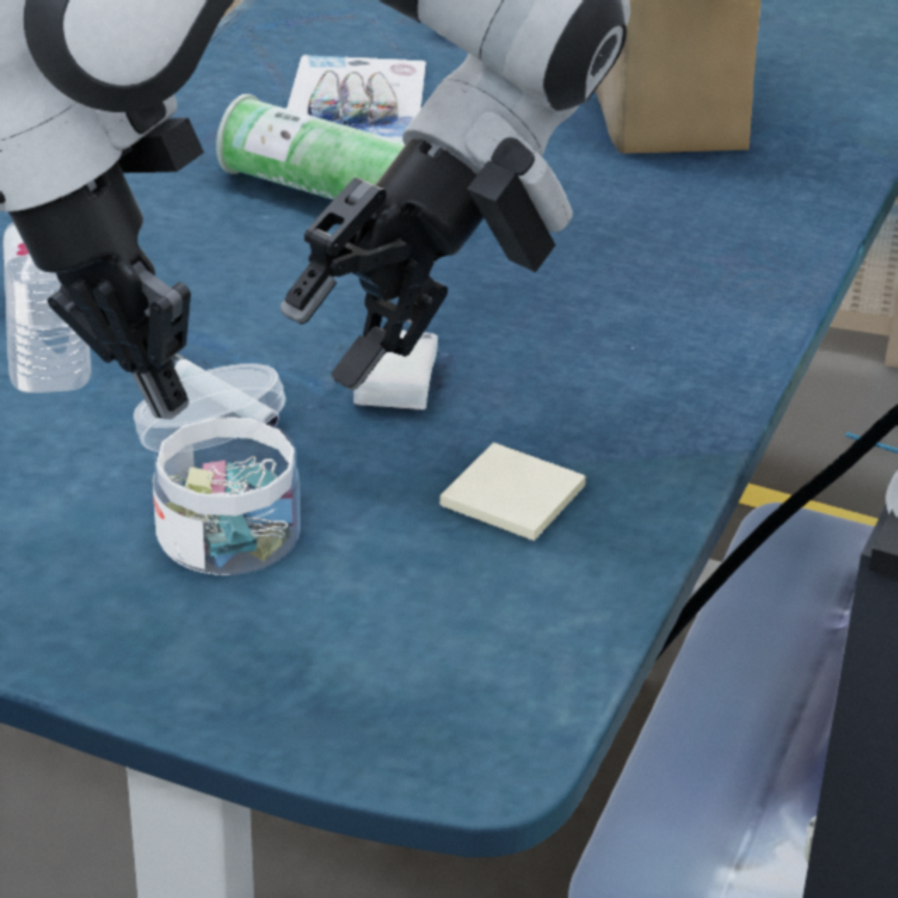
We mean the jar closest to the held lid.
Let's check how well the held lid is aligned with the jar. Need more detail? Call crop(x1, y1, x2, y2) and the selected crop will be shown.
crop(80, 340, 350, 610)
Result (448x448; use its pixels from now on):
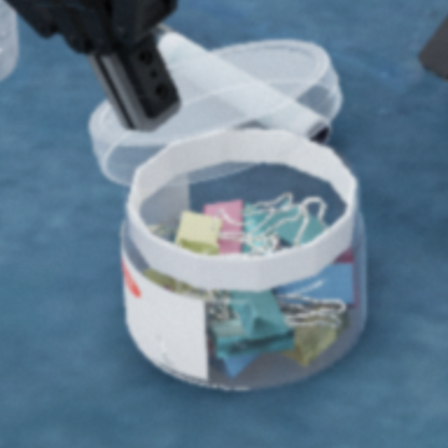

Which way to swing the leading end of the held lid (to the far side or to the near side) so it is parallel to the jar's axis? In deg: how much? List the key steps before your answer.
If it were straight, the held lid would be seen about 55° from end-on
It's seen about 71° from end-on
Its back end leans 71 - 55 = 16° to the far side, so its leading end points to the near side
So: Far side, 16°

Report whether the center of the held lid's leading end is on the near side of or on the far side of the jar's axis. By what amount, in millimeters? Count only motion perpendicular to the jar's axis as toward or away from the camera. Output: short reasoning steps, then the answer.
Leading end at (221, 132), jar at (242, 192)
Gap along the axis ≈ 23.6 mm
Pushed straight on, it lands at (224, 179)
Its miss has a component of 13.4 px to the far side
Scale that way ≈ 1.42 px/mm
Offset = 13.4 / 1.42 = 9.4 mm
So: Far side, 9.4 mm

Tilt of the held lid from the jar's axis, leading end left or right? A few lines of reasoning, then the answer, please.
Leading end at (221, 132)
10 mm back along its center line: (214, 110)
If it were straight, that would be at (220, 112)
The difference has a component of 6.0 px left
At about 2.5 px/mm, that's 6.0 / 2.5 = 2.4 mm
Its back end leans asin(2.4 / 10) = 14° that way, so its leading end points right
So: Right

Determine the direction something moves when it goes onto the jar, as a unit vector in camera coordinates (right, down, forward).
[-0.02, 0.81, 0.58]
